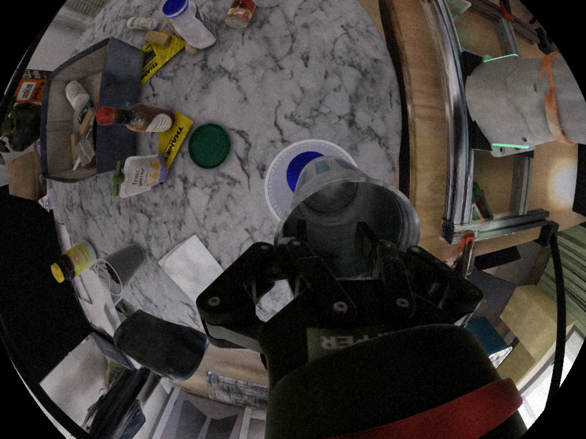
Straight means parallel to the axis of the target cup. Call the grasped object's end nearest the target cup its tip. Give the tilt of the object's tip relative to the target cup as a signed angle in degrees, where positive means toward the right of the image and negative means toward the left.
-2°
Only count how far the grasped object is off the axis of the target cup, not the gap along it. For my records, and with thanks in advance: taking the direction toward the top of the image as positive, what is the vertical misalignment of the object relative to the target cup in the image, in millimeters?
+7.5 mm
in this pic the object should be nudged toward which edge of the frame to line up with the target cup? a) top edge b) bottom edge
b
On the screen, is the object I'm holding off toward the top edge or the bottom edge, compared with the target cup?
top
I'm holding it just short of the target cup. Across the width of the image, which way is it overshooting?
To the right.
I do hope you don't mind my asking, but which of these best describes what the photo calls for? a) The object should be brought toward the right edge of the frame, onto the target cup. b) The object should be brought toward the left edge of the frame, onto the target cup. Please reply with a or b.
b
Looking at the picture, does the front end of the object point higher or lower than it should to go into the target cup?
higher
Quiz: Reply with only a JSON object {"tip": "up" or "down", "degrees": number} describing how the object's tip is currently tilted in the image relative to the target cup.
{"tip": "up", "degrees": 11}
